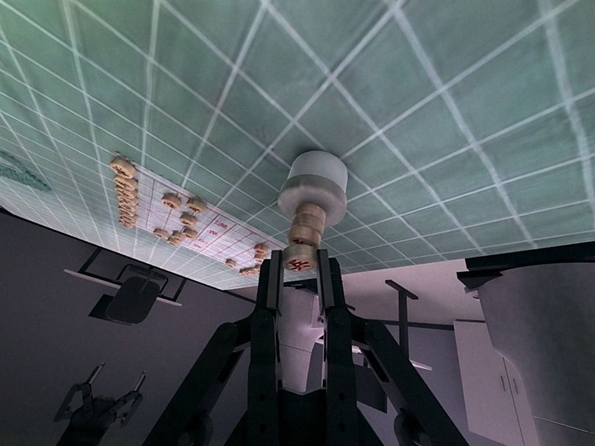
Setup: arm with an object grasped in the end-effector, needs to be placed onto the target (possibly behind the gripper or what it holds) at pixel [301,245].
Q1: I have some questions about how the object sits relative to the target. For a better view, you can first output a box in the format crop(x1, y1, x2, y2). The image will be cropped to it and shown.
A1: crop(260, 190, 360, 290)
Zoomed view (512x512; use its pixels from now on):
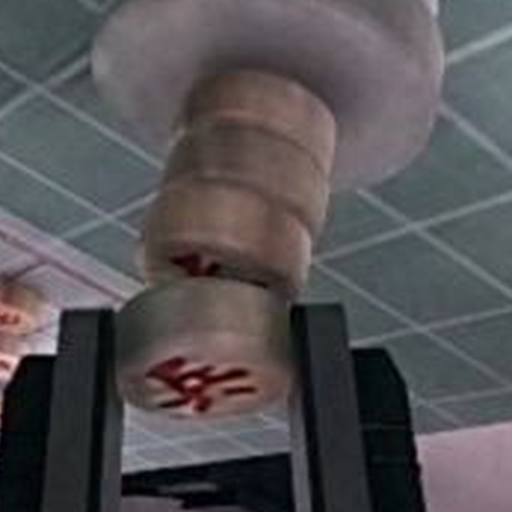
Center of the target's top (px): (215, 284)
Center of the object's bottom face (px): (202, 320)
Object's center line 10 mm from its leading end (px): (204, 386)
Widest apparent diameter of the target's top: 171 px
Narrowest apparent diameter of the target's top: 73 px
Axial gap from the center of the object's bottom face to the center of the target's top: 6.8 mm
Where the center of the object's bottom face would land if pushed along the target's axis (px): (213, 276)

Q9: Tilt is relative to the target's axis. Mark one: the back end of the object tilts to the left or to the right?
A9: right

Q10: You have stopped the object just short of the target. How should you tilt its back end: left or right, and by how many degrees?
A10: Left, 14°

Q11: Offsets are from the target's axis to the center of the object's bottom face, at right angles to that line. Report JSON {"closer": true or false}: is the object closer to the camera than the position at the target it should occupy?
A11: {"closer": true}

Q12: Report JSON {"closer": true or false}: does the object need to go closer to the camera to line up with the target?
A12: {"closer": false}

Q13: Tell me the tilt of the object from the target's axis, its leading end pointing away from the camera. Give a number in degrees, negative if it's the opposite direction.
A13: 7

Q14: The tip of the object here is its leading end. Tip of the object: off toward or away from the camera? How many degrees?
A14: Away, 7°

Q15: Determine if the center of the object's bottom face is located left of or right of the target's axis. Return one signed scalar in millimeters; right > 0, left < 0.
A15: -0.5
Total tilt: 15°
